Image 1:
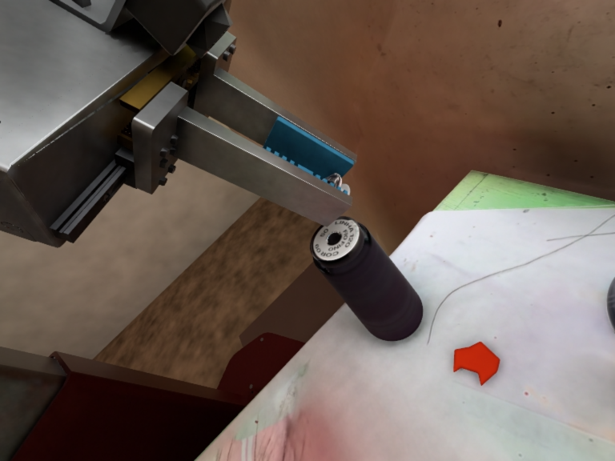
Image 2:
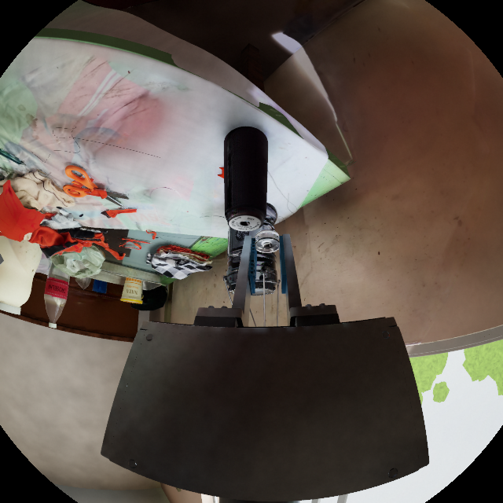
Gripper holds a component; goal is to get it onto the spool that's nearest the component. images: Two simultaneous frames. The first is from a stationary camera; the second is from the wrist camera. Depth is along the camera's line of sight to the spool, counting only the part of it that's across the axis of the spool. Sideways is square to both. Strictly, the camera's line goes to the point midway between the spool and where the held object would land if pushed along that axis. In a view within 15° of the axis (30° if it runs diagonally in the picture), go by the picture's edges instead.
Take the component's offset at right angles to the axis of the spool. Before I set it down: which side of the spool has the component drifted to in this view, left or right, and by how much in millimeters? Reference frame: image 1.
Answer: Right, 14.1 millimeters

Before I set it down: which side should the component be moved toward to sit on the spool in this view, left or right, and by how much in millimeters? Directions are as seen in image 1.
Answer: Left, 14.1 millimeters

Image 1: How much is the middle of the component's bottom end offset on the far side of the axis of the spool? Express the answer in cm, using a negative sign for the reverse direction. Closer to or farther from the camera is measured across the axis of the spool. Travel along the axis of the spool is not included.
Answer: 1.26

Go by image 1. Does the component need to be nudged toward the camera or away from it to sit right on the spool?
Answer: Toward it

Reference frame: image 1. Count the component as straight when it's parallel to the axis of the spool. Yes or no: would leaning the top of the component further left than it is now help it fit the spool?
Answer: no

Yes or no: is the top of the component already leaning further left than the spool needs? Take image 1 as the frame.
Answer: yes

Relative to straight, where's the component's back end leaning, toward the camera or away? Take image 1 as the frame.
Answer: It's leaning away from the camera.
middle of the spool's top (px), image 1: (333, 237)
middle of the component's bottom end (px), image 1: (335, 199)
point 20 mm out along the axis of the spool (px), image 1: (316, 216)
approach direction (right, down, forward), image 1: [0.52, 0.57, 0.63]
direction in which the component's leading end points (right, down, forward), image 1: [0.68, 0.53, 0.51]
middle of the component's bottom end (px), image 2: (267, 236)
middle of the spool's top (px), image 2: (245, 223)
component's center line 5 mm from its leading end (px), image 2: (267, 241)
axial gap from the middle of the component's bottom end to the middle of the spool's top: 1.19 cm
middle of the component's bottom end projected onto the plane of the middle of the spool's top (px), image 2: (266, 224)
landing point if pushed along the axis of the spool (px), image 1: (344, 212)
